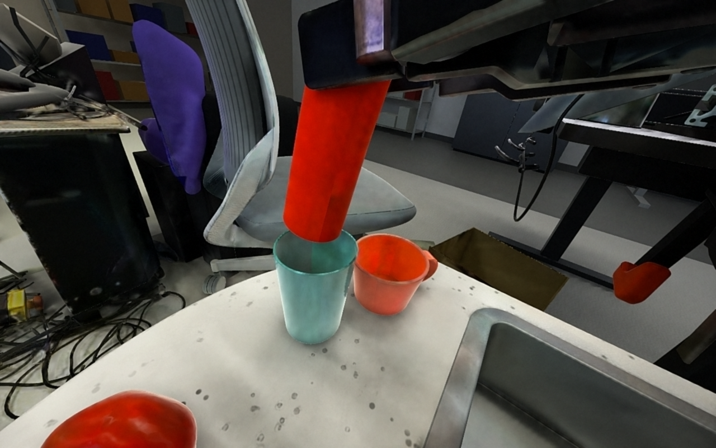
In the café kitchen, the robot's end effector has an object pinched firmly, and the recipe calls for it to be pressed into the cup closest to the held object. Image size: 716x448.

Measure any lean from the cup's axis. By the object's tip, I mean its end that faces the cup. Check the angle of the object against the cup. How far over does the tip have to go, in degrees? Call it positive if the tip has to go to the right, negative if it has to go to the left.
+15°
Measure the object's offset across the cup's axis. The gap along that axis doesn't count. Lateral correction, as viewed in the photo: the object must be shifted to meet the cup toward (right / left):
Right
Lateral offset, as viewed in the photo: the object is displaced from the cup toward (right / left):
Left
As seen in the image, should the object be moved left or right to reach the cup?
Right
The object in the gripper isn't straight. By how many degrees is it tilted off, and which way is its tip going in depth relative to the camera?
3°, tip away from the camera
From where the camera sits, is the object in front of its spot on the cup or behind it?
behind
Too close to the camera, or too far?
Too far.
